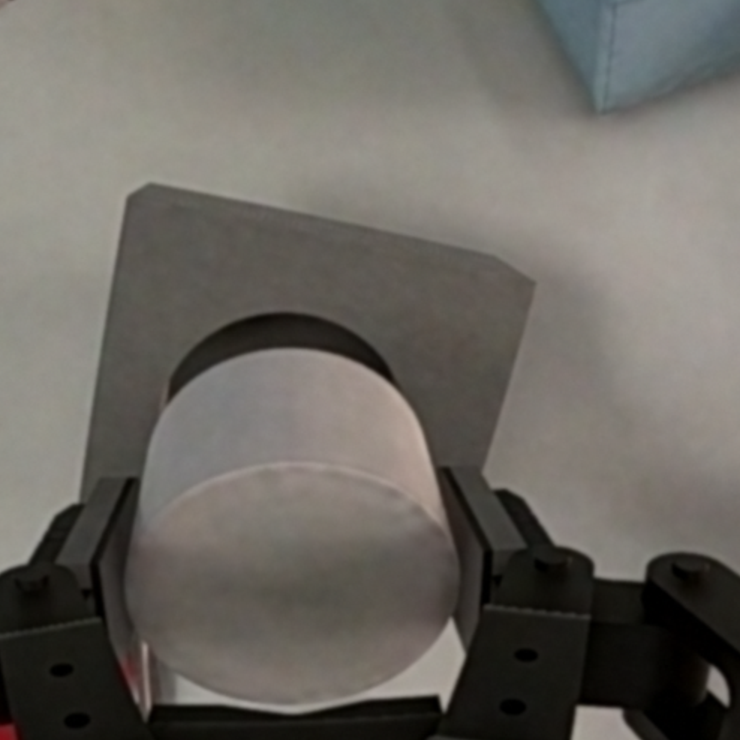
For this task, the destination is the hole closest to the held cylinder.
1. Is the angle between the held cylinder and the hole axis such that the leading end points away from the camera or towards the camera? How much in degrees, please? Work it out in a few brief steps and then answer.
Leading end at (287, 469)
30 mm back along its center line: (291, 573)
If it were straight, that would be at (291, 542)
The difference has a component of 32.5 px away from the camera
At about 5.27 px/mm, that's 32.5 / 5.27 = 6.2 mm
Its back end leans asin(6.2 / 30) = 12° that way, so its leading end points towards the camera
Answer: Towards, 12 degrees

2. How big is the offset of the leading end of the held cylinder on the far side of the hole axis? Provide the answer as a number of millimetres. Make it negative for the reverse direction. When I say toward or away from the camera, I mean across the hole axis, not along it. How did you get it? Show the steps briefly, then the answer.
Leading end at (287, 469), hole at (282, 434)
Gap along the axis ≈ 34.3 mm
Pushed straight in, it lands at (283, 410)
Its miss has a component of 24.3 px towards the camera
Scale that way ≈ 4.02 px/mm
Offset = 24.3 / 4.02 = 6.0 mm
Answer: -6.0
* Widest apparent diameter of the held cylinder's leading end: 277 px
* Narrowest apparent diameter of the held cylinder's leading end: 225 px
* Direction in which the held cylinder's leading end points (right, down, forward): [0.00, -0.45, 0.90]
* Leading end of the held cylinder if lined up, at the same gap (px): (286, 497)
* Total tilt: 12 degrees
